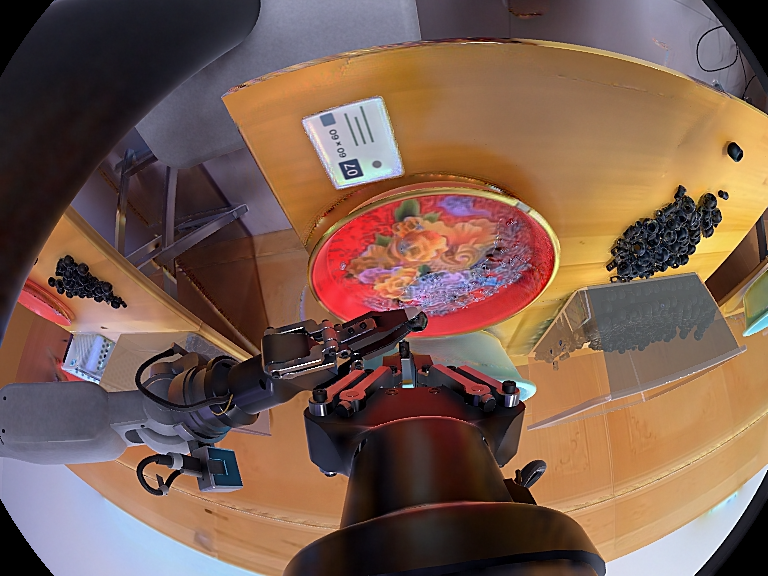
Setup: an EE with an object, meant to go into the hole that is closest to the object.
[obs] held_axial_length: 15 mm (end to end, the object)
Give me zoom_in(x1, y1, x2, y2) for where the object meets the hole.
zoom_in(360, 300, 460, 400)
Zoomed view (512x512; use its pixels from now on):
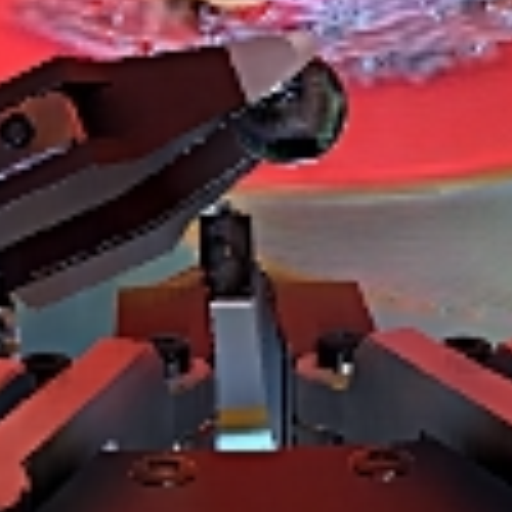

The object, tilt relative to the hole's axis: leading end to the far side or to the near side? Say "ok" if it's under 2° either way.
Near side

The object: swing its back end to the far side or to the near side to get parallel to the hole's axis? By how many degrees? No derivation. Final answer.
13° to the near side

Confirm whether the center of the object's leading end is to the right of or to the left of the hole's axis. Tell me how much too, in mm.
10.5 mm left

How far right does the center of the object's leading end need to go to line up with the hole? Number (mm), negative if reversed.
+10.5
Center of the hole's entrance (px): [292, 148]
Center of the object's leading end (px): [224, 202]
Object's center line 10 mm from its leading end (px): [227, 268]
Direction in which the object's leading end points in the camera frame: [-0.03, -0.94, 0.33]
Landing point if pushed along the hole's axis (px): [222, 159]
